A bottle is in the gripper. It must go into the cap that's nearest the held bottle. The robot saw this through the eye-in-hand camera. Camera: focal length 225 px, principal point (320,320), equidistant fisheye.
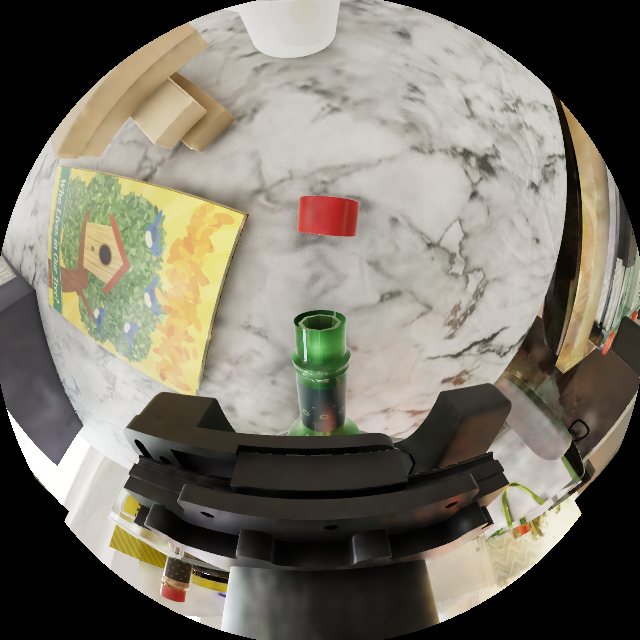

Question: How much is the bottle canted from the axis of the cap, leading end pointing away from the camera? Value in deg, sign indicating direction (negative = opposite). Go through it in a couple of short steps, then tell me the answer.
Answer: Leading end at (319,319)
50 mm back along its center line: (322,404)
If it were straight, that would be at (312,400)
The difference has a component of 4.2 px towards the camera
At about 1.34 px/mm, that's 4.2 / 1.34 = 3.1 mm
Its tail end leans asin(3.1 / 50) = 4° that way, so its leading end points away from the camera
Answer: 4
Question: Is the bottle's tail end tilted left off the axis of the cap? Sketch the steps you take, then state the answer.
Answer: Leading end at (319,319)
50 mm back along its center line: (322,404)
If it were straight, that would be at (312,400)
The difference has a component of 10.7 px right
At about 1.84 px/mm, that's 10.7 / 1.84 = 5.8 mm
Its tail end leans asin(5.8 / 50) = 7° that way, so its leading end points left
Answer: No
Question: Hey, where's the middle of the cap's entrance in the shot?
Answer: (326,232)
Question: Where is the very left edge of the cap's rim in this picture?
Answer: (298,230)
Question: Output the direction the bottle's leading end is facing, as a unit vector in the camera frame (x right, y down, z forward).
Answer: [-0.03, -0.92, -0.39]
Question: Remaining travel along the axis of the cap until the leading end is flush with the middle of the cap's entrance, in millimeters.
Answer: 35.6 mm
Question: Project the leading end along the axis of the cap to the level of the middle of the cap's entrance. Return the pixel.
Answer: (327,233)
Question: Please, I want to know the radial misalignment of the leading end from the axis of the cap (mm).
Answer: 5.9 mm
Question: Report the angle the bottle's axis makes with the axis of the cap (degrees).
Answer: 8°
